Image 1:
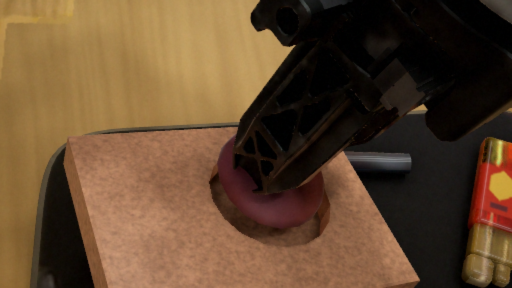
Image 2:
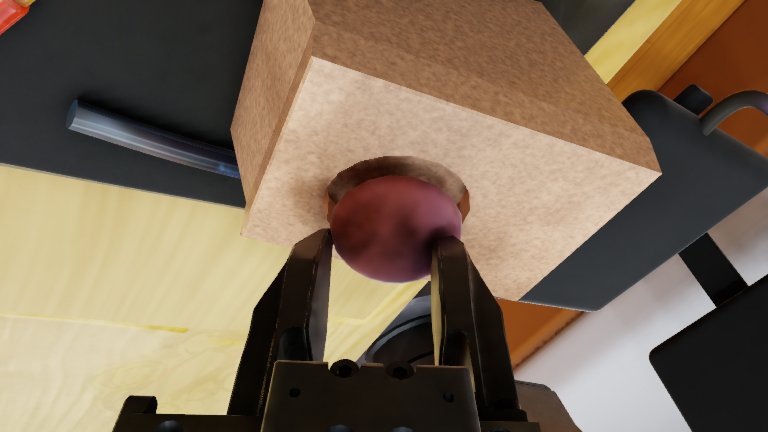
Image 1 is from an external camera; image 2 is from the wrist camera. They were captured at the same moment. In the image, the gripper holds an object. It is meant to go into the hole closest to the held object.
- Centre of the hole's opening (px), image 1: x=271, y=194
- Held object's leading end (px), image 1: x=267, y=181
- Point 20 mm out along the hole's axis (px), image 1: x=290, y=155
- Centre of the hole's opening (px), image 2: x=396, y=207
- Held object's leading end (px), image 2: x=396, y=222
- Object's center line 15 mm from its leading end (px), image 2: x=396, y=258
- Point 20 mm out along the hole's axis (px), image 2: x=396, y=261
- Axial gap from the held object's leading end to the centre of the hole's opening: 3.3 mm
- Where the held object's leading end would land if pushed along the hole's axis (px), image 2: x=396, y=214
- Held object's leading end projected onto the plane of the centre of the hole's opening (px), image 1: x=264, y=187
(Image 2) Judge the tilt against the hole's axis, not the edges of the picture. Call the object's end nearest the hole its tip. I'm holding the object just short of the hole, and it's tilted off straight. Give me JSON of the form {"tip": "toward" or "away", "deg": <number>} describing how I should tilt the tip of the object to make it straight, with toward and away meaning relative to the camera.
{"tip": "toward", "deg": 9}
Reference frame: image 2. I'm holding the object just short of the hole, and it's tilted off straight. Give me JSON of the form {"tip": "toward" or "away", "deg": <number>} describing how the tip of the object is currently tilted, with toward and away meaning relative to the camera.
{"tip": "away", "deg": 9}
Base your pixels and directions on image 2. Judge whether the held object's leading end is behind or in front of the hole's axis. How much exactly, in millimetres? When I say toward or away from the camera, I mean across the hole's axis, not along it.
Behind, 3.4 mm
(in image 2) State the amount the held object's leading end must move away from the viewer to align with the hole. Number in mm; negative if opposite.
-3.4
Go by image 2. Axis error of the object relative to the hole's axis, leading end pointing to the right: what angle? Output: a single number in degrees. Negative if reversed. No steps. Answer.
0
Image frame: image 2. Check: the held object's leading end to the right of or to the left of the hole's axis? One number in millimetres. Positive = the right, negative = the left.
-0.1
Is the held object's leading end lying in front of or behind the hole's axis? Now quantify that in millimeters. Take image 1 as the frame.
Behind, 1.5 mm
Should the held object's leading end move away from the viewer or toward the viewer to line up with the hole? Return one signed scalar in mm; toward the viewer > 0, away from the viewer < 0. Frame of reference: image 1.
+1.5
